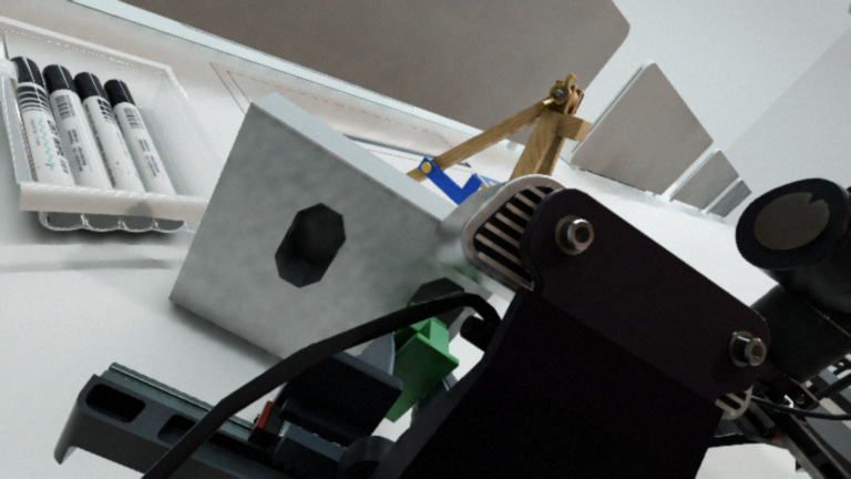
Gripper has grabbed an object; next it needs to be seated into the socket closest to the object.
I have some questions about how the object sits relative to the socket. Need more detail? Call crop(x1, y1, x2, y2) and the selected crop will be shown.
crop(320, 240, 500, 420)
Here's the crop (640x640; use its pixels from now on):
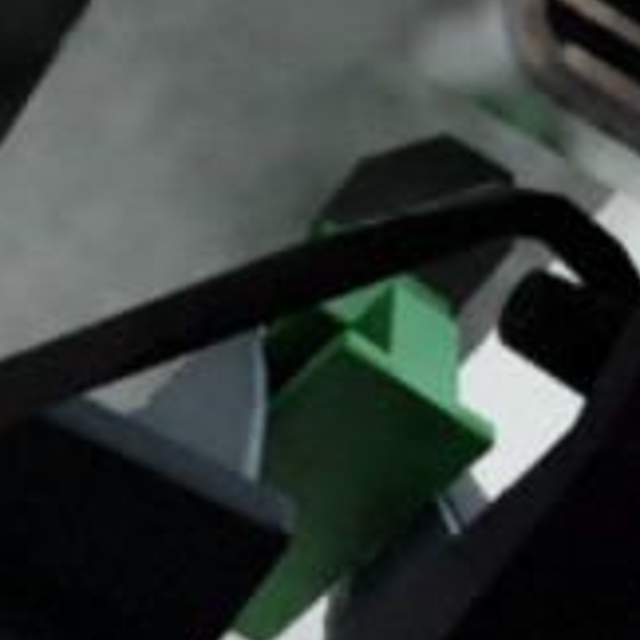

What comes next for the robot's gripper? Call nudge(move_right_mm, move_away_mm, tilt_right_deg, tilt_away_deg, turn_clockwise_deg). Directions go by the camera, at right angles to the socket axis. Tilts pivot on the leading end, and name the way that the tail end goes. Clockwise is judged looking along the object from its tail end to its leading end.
nudge(6.6, -7.0, -2, 1, 0)

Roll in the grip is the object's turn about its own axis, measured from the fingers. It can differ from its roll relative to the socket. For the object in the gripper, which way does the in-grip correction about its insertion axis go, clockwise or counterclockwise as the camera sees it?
counterclockwise

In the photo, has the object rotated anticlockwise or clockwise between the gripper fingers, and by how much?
It has rotated 7° clockwise between the fingers.

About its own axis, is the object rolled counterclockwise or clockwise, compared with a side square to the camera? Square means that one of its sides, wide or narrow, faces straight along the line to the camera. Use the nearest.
clockwise

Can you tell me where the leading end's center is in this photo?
[324, 323]

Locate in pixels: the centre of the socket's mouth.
[384, 270]

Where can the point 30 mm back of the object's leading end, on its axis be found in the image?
[304, 484]

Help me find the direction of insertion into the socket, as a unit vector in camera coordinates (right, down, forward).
[0.10, -0.45, 0.89]

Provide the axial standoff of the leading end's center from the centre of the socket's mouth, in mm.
4.3 mm

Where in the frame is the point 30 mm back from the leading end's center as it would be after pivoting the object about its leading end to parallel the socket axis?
[292, 486]

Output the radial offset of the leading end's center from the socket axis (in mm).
9.6 mm
